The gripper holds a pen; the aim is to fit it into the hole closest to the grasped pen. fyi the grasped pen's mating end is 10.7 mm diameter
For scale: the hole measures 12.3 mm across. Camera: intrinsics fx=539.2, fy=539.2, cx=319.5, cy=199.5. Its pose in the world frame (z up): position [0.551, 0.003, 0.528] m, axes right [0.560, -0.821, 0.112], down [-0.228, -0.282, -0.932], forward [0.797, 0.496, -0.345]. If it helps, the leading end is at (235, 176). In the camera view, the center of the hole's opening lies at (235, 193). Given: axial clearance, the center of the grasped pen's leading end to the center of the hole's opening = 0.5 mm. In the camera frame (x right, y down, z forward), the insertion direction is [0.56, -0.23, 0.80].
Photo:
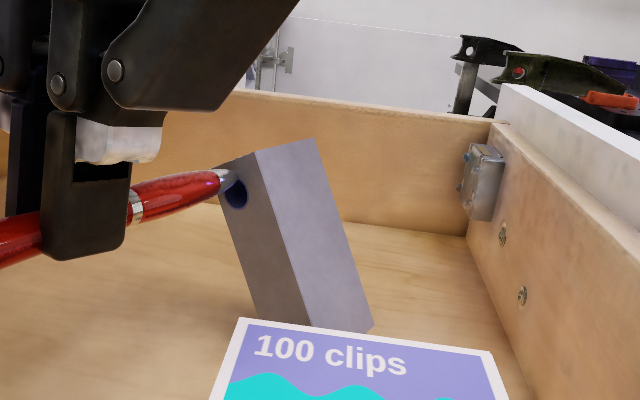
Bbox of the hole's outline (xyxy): [224, 178, 247, 208]
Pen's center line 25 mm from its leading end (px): (192, 188)
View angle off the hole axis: 45°
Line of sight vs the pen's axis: 39°
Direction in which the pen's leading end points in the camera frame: [0.48, -0.22, 0.85]
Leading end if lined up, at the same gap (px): (234, 193)
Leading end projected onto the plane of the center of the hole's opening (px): (236, 175)
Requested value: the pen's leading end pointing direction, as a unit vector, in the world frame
[0.99, 0.09, -0.04]
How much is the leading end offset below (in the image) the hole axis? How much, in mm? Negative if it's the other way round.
-6.5
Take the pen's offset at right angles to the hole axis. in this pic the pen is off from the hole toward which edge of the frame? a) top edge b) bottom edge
a
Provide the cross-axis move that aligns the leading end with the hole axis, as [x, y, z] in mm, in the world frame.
[0.0, -0.2, -7.3]
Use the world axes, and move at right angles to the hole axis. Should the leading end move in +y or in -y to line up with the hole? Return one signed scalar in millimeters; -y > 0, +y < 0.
0.2
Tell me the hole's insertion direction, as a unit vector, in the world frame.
[1.00, 0.00, 0.00]
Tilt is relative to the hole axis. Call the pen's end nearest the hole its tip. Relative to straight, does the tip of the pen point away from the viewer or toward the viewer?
away
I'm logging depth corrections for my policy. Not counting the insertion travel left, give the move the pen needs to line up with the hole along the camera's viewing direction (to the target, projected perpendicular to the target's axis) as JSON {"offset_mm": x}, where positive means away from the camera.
{"offset_mm": 3.3}
